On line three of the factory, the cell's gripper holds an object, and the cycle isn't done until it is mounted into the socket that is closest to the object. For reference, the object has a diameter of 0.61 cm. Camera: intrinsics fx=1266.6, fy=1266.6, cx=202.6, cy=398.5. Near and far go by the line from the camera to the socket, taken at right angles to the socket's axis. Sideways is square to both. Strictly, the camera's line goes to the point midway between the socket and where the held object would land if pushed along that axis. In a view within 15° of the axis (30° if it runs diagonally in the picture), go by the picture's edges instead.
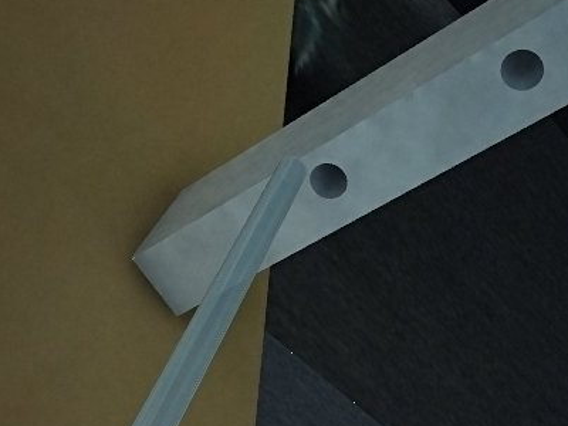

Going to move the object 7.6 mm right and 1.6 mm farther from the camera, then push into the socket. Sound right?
Yes. It's already straight, so go ahead.
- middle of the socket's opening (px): (328, 181)
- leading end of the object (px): (292, 170)
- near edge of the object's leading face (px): (299, 158)
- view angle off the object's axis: 29°
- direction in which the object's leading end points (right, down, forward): [0.29, -0.57, 0.77]
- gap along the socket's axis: 6.7 mm
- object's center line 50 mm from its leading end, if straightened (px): (217, 290)
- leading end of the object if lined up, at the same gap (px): (320, 195)
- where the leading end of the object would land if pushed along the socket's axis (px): (300, 156)
